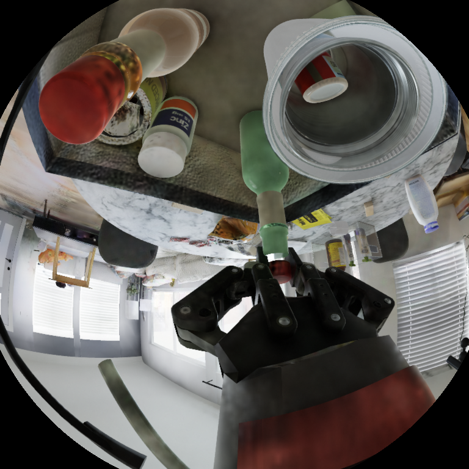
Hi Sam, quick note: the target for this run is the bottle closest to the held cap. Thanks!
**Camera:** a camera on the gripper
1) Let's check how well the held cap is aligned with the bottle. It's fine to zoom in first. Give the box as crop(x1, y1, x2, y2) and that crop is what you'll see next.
crop(230, 210, 330, 310)
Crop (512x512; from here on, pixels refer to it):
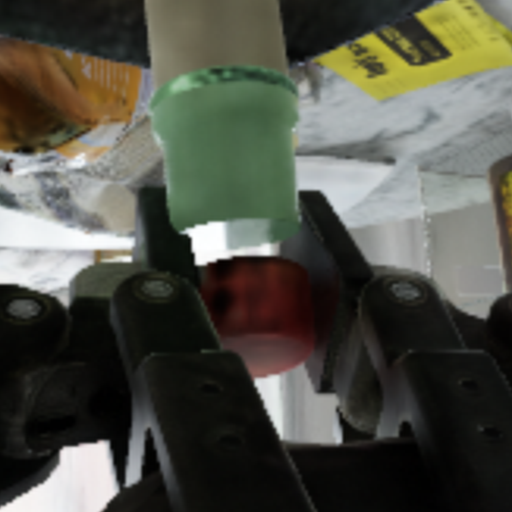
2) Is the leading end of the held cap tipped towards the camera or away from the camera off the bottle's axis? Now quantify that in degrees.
16° away
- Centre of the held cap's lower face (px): (239, 286)
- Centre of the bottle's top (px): (236, 236)
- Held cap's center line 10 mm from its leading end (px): (244, 340)
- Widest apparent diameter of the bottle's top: 131 px
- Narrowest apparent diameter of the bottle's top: 29 px
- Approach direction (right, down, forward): [-0.02, -0.94, 0.35]
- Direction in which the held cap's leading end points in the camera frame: [0.03, -0.80, 0.59]
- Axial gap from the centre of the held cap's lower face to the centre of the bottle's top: 7.4 mm
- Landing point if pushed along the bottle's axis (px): (236, 244)
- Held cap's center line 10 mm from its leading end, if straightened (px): (243, 344)
